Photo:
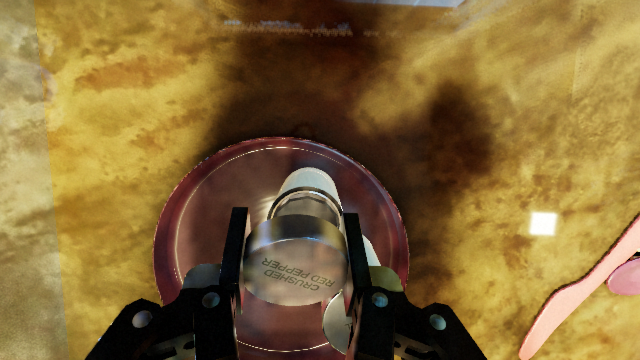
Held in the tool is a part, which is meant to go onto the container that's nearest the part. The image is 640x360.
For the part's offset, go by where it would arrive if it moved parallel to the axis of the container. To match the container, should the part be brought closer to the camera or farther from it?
Farther
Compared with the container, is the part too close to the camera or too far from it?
Too close
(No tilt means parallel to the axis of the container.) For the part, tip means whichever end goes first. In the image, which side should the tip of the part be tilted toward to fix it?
Right
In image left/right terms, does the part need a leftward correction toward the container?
No
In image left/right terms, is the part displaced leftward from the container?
Yes
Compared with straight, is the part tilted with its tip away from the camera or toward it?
It's tilted with its tip toward the camera.
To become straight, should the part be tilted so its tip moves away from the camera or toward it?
It should be tilted so its tip moves away from the camera.
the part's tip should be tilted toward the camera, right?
no
